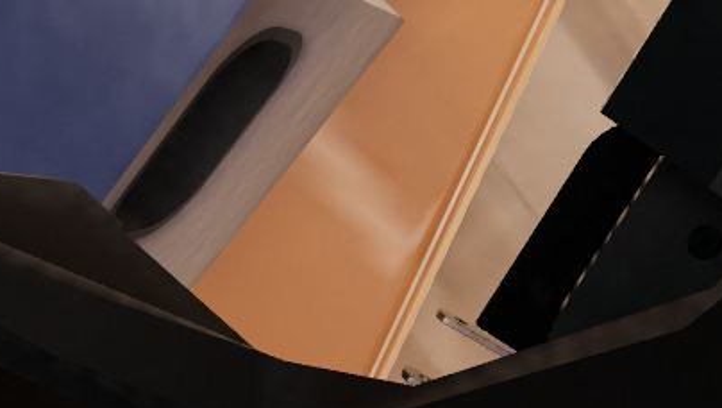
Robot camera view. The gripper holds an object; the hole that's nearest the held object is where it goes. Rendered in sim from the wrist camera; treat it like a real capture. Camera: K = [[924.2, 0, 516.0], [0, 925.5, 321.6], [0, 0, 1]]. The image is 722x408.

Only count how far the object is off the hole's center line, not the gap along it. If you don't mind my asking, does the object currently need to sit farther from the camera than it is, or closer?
farther

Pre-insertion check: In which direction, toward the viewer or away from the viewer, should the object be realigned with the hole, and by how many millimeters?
Away from the viewer, 1.7 mm

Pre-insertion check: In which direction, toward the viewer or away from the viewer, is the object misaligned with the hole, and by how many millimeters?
Toward the viewer, 1.7 mm

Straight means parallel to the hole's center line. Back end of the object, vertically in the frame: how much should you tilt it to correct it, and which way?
12°, down

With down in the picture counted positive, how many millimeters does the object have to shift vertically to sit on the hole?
-2.0 mm

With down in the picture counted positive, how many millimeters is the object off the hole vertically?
2.0 mm

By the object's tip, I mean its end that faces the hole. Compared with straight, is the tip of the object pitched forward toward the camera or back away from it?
The tip is pitched forward toward the camera.

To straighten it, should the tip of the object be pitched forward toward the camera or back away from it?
The tip should be pitched back away from the camera.

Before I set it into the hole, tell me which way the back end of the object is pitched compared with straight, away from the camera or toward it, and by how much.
Away from the camera by 6°
